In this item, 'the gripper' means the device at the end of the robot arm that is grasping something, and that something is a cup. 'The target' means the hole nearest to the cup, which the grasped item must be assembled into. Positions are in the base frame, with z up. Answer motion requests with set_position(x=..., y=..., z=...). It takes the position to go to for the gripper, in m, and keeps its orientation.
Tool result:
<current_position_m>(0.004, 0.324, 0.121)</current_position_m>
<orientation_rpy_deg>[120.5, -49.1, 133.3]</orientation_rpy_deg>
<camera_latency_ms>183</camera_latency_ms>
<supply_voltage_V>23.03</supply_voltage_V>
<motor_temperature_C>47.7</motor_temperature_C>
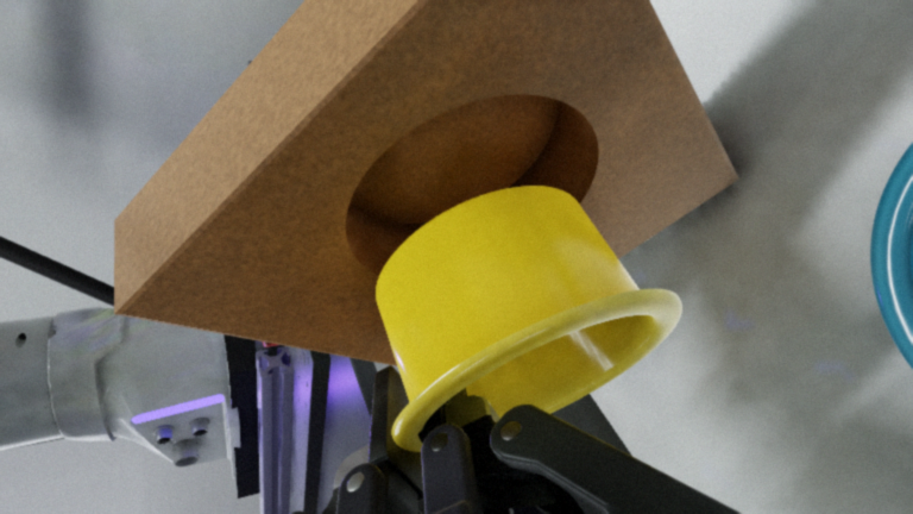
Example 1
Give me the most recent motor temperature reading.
47.7 C
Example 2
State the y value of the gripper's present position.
0.324 m
